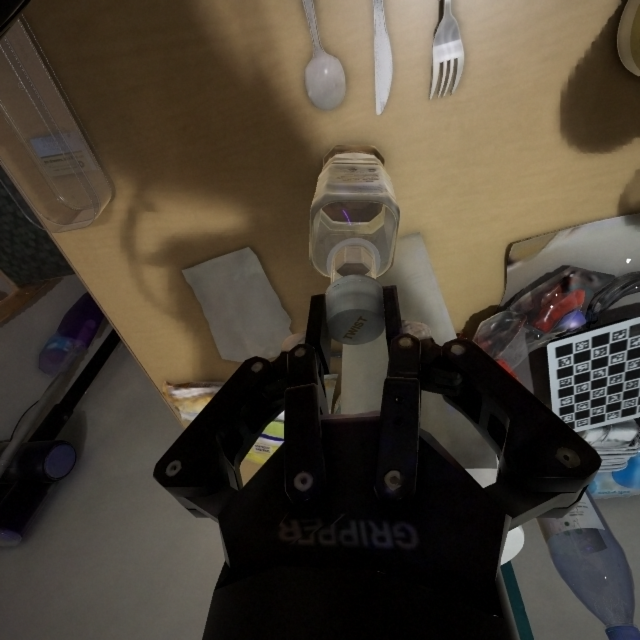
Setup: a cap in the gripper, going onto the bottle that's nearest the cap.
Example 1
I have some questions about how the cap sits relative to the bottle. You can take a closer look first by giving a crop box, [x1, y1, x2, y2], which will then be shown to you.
[310, 250, 410, 350]
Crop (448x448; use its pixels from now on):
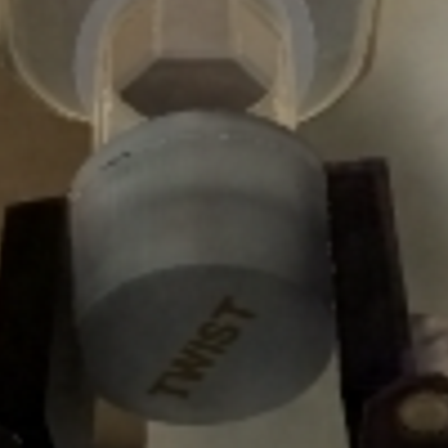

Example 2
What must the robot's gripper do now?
Swing the cap's tail end 14 degrees toward the viewer, pivoting on its leading end. Shift the cap 2 mm toward the viewer. Then push it straight on.
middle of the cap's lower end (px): (198, 207)
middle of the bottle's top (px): (193, 140)
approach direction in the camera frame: [0.07, -0.60, 0.80]
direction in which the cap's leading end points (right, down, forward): [0.03, -0.77, 0.64]
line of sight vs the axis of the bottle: 30 degrees
